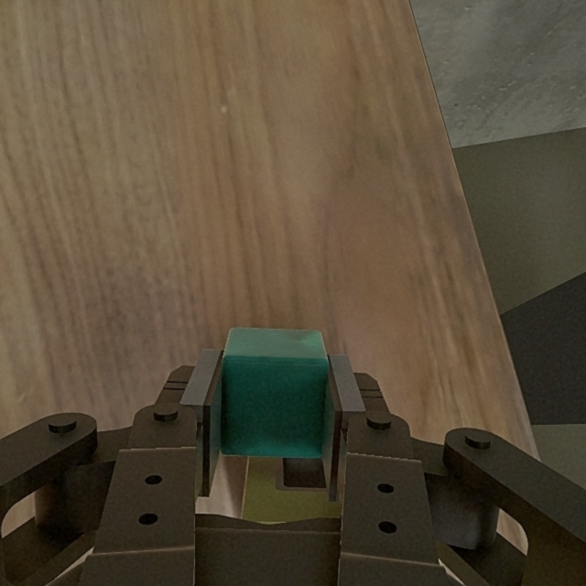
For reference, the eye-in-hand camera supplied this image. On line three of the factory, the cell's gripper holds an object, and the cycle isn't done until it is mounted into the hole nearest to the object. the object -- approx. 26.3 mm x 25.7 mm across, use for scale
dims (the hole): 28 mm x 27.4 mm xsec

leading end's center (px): x=271, y=434
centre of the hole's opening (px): x=334, y=465
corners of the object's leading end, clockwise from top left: x=227, y=412, x=316, y=415, x=323, y=460, x=219, y=457
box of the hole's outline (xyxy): [282, 444, 394, 489]
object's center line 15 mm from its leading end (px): x=273, y=383
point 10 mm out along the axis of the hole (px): x=335, y=430
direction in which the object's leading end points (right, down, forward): [-0.05, 0.97, 0.24]
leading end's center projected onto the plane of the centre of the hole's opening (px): x=270, y=460
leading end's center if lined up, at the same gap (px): x=335, y=439
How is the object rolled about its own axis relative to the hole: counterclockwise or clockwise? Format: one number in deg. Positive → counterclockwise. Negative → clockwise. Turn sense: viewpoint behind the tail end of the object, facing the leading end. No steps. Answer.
1
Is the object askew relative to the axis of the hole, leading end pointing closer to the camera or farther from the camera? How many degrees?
6° farther
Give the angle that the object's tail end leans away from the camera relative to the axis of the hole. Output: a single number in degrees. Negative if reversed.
-6
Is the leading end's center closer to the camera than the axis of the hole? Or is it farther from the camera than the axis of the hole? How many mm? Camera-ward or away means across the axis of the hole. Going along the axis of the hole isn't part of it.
0.9 mm farther
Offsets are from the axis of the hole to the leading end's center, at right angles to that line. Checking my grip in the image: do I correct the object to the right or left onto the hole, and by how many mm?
Right, 17.4 mm
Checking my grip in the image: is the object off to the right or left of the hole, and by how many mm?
Left, 17.4 mm
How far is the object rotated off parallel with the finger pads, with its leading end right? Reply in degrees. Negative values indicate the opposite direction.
0
